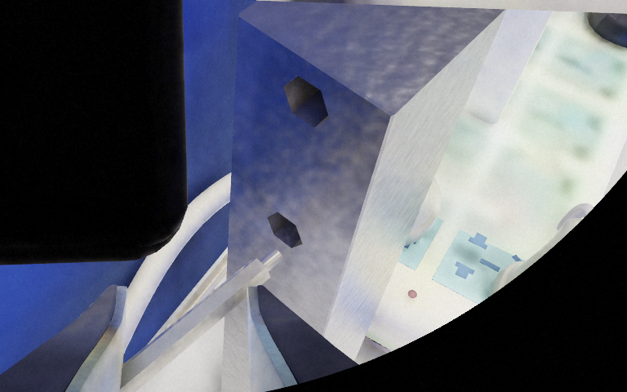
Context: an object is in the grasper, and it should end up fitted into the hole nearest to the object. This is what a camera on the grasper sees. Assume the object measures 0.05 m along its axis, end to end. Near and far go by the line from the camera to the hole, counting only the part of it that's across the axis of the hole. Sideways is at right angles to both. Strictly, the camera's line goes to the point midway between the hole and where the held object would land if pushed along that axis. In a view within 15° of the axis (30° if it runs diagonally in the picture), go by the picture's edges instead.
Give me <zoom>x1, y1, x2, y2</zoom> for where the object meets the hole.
<zoom>160, 192, 360, 392</zoom>
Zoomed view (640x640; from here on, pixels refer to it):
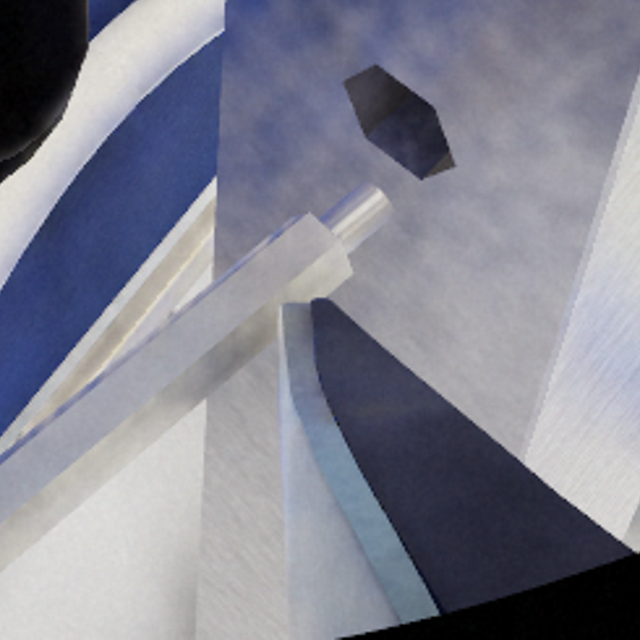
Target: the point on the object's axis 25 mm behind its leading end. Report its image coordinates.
(79, 447)
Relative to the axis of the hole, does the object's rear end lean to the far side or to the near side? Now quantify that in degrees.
far side, 1°
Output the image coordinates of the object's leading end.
(378, 198)
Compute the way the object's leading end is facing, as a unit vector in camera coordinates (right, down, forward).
[0.67, -0.54, 0.51]
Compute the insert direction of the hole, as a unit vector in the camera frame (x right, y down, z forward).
[0.62, -0.59, 0.52]
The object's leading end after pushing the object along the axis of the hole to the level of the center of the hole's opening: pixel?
(417, 160)
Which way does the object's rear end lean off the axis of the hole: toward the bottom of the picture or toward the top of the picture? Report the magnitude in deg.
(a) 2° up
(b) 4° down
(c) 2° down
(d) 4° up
d
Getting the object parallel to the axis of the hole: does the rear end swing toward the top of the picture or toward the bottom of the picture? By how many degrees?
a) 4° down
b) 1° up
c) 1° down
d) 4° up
a
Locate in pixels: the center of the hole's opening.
(398, 123)
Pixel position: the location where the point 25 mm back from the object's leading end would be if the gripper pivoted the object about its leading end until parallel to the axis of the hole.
(102, 470)
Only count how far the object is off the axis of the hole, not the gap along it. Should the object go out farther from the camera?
No
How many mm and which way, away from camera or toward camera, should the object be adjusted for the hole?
1.8 mm toward the camera.
